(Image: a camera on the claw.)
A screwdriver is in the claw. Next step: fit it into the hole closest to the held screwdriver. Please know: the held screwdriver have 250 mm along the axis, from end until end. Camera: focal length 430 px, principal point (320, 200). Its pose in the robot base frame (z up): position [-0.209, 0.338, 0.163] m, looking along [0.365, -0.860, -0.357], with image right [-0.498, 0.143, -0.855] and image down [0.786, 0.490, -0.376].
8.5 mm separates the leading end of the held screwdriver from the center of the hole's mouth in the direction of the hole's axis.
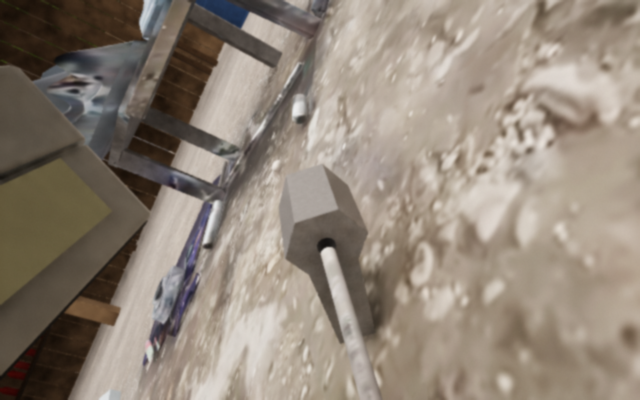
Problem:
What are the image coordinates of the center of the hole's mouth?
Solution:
(326, 246)
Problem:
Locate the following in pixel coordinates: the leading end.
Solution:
(328, 252)
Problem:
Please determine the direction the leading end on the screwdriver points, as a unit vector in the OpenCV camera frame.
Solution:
[-0.18, -0.57, 0.80]
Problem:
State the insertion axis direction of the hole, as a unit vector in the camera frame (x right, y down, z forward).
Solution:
[-0.14, -0.49, 0.86]
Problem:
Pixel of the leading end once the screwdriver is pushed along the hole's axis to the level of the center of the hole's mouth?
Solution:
(325, 243)
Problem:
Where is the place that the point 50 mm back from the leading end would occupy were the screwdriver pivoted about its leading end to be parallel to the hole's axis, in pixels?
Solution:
(346, 321)
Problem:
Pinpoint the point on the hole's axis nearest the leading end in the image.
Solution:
(329, 255)
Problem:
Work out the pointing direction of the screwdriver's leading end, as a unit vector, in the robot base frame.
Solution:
[-0.06, -0.99, 0.08]
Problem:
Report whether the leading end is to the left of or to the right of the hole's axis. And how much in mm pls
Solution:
0 mm
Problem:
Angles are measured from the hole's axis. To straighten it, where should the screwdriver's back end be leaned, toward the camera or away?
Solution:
It should be leaned toward the camera.
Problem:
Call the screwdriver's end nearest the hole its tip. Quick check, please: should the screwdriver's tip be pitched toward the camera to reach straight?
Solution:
No
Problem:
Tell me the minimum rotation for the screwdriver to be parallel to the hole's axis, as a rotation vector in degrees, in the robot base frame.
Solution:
[5, 0, 4]
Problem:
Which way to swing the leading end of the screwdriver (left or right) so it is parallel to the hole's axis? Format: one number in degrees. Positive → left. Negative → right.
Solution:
-1
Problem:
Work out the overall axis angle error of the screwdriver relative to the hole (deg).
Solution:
6 deg
